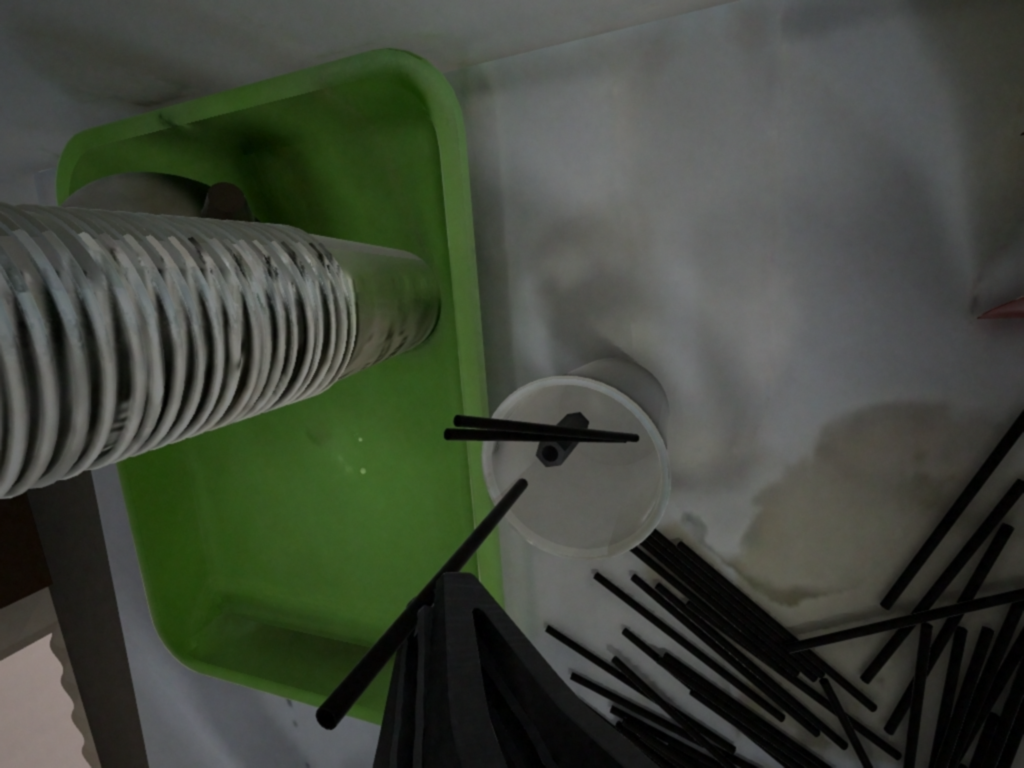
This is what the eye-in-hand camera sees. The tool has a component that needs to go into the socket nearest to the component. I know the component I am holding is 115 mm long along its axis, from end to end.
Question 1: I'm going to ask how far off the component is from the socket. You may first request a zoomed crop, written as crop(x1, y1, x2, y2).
crop(460, 420, 560, 520)
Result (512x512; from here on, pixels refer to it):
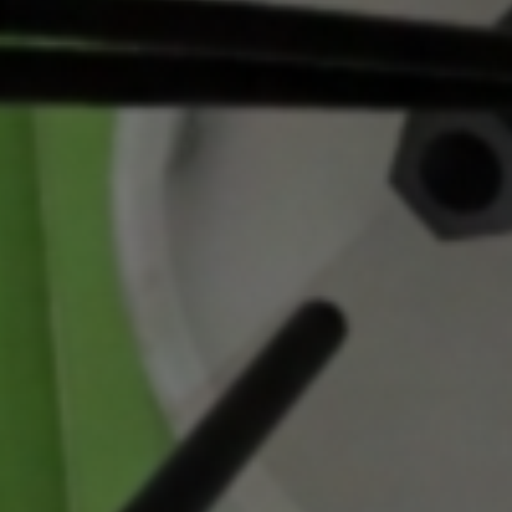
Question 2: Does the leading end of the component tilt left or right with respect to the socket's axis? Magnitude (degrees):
Left, 3°
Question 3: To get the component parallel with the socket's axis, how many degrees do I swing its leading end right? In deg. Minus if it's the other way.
3
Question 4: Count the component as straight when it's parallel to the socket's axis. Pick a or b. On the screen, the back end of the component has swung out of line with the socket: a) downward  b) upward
b
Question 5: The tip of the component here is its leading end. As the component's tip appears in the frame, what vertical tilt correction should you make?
Tip tilted up
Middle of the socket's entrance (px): (460, 172)
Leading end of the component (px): (320, 325)
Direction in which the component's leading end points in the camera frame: [0.31, -0.17, 0.94]
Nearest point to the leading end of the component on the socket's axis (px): (320, 327)
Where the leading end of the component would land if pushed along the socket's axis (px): (460, 170)
